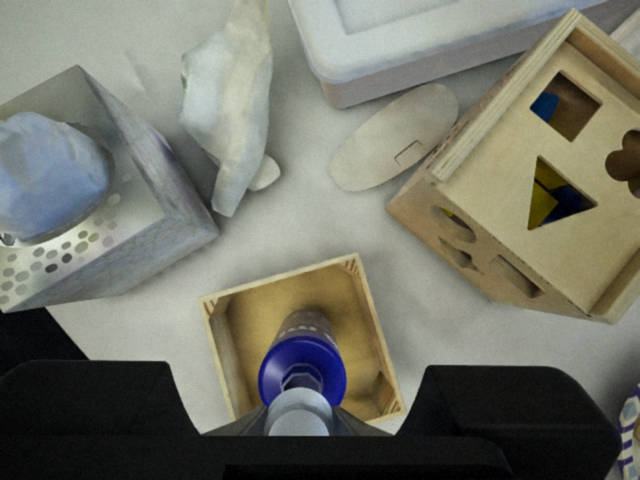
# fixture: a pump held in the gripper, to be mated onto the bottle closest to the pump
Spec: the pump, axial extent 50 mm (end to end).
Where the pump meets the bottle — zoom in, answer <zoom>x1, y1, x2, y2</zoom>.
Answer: <zoom>210, 300, 390, 480</zoom>
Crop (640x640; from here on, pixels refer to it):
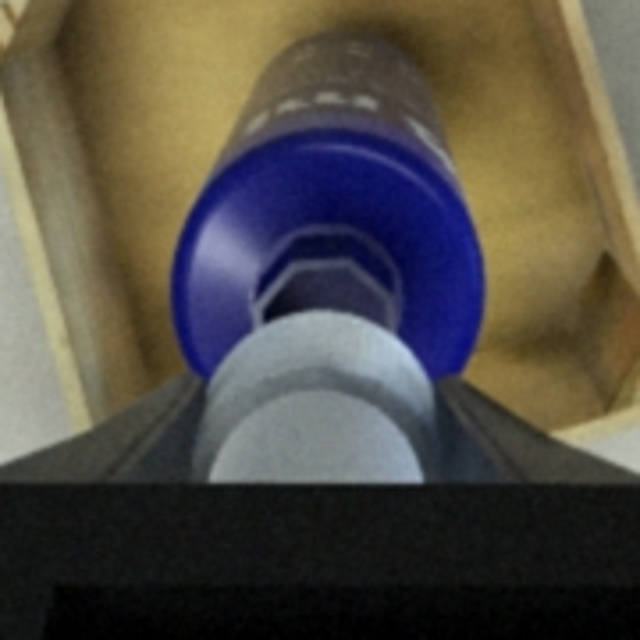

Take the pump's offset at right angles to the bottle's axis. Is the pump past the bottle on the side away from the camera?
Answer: No

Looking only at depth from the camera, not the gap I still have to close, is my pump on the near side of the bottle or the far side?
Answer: It's on the near side.
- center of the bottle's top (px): (324, 332)
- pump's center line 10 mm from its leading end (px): (317, 473)
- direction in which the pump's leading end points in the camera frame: [-0.03, 0.08, 1.00]
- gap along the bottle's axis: 41 mm
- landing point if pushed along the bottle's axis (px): (327, 317)
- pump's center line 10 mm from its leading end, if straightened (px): (316, 474)
